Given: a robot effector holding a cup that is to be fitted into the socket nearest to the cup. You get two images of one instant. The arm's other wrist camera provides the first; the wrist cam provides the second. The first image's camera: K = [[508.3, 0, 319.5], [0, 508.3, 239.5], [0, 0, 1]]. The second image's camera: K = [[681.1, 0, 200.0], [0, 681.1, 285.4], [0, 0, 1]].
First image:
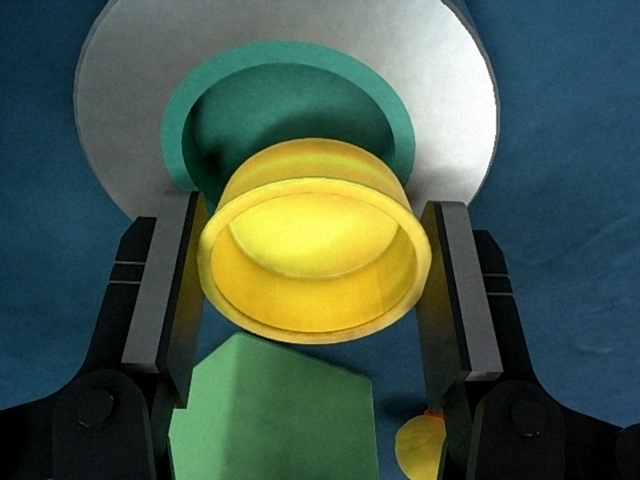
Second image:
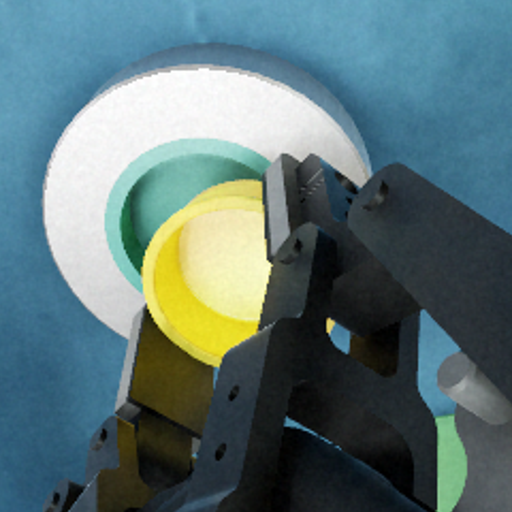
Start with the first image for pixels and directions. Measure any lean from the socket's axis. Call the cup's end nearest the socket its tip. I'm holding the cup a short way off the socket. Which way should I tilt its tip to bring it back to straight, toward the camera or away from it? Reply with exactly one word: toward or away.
toward

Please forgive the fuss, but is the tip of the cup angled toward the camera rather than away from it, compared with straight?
No

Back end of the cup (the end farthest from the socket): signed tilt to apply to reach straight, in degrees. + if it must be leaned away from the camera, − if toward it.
5.0°

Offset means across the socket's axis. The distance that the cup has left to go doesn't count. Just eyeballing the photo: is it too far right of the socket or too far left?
It's too far right.

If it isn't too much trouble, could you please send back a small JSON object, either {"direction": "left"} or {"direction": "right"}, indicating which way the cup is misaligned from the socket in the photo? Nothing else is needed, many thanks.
{"direction": "right"}

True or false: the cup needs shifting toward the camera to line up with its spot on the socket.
True
